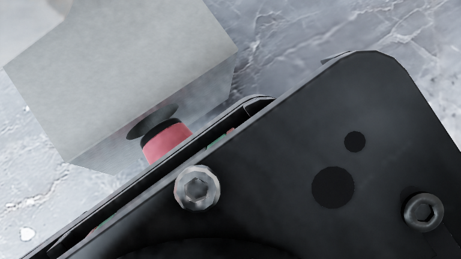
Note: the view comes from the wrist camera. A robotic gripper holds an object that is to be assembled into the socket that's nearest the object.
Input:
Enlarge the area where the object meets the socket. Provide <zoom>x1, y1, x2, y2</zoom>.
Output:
<zoom>110, 70, 210, 170</zoom>
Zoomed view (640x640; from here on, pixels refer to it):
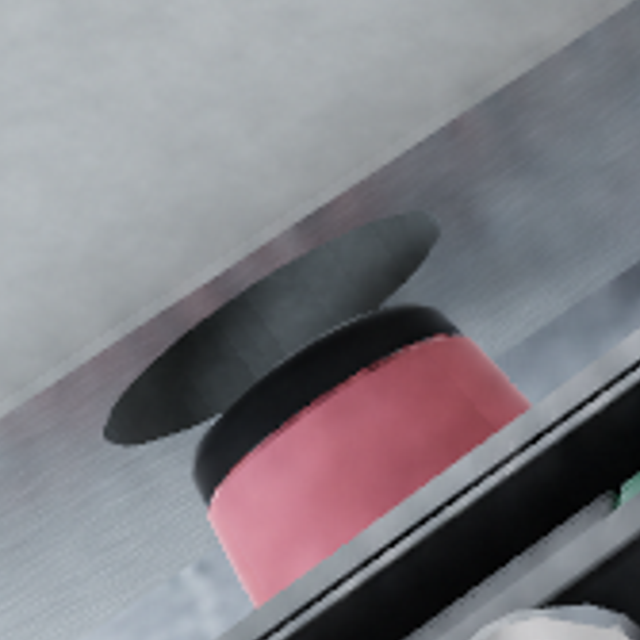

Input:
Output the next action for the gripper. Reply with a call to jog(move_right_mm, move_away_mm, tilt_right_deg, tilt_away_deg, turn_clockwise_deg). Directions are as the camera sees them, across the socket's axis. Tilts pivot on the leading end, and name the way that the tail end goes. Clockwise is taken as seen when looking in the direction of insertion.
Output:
jog(0.2, -2.1, -1, 1, 0)
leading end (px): (300, 371)
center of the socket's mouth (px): (276, 330)
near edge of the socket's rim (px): (247, 287)
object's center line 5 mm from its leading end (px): (346, 435)
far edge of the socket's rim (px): (301, 366)
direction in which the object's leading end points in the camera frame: [-0.59, -0.80, 0.12]
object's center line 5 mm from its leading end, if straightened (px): (346, 436)
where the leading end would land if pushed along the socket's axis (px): (278, 338)
